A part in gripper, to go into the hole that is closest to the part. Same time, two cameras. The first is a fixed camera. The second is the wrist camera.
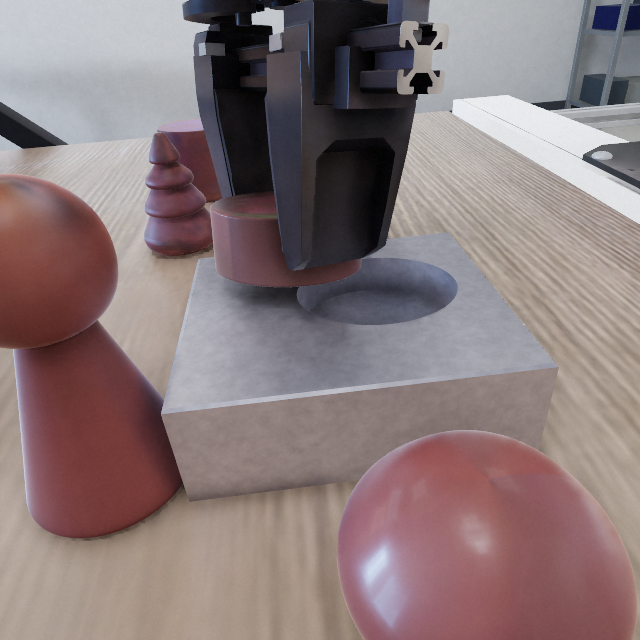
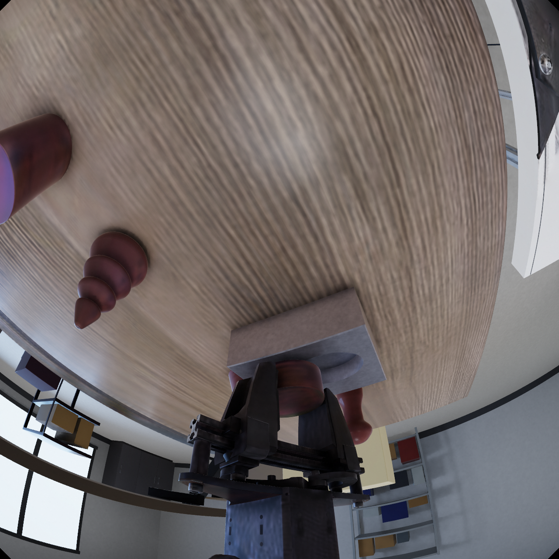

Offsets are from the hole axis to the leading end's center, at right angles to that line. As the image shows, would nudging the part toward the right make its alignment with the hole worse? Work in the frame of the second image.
No

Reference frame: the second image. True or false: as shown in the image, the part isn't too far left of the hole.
False

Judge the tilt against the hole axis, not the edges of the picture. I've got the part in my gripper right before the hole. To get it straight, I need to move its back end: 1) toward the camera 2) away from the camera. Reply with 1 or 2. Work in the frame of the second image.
2

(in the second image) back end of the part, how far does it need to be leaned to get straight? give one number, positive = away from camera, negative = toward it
+8°
